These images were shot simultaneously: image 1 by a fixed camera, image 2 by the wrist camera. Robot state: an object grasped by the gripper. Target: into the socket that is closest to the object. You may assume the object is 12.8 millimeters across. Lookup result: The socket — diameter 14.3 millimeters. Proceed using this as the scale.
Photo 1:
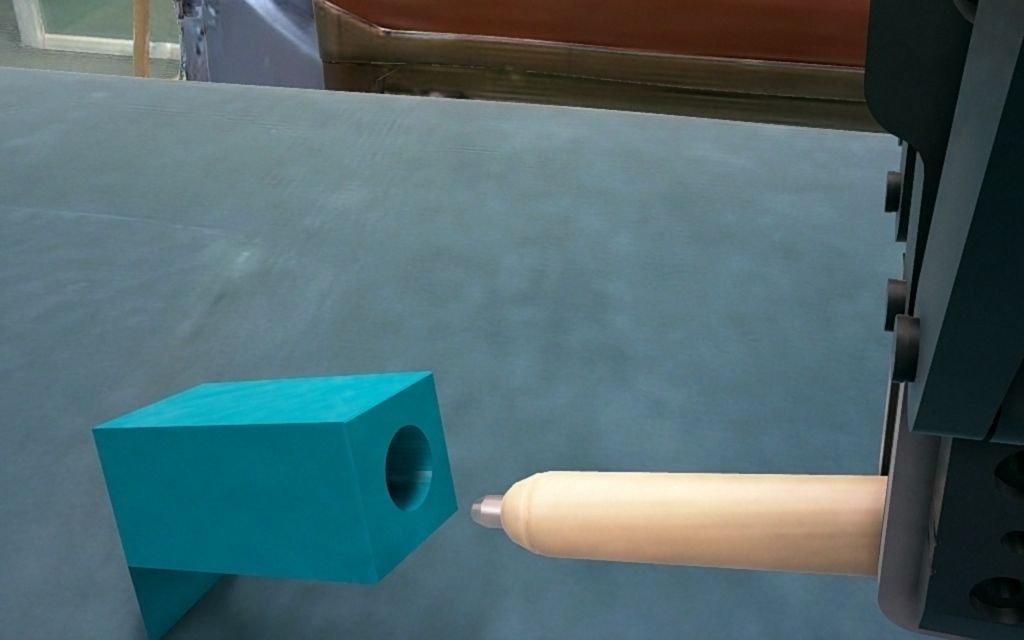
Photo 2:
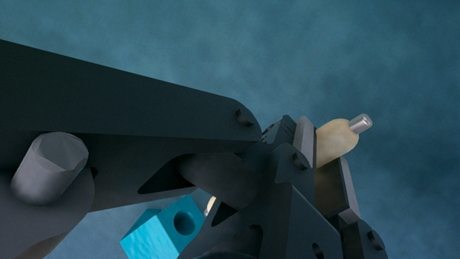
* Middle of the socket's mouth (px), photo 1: [409, 467]
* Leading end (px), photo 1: [474, 510]
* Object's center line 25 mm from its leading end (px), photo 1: [624, 516]
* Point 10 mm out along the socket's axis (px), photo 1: [462, 468]
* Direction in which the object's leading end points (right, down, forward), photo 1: [-0.90, 0.06, 0.44]
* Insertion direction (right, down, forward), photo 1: [-0.90, 0.07, 0.43]
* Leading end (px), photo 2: [206, 213]
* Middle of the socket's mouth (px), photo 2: [184, 222]
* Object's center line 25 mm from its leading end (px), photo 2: [233, 197]
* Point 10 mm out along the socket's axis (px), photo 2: [194, 216]
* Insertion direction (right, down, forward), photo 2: [-0.60, 0.52, 0.60]
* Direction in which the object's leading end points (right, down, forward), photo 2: [-0.61, 0.52, 0.60]
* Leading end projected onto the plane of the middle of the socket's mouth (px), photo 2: [194, 220]
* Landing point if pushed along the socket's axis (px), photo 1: [408, 508]
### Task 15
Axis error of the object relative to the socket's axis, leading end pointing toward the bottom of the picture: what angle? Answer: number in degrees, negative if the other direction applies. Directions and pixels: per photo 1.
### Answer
-1
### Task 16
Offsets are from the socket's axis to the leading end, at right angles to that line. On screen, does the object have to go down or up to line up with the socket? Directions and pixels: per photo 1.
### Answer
Up
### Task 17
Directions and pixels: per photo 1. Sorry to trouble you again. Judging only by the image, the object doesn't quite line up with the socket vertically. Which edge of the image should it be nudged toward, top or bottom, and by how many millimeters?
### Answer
Top, 6.7 mm
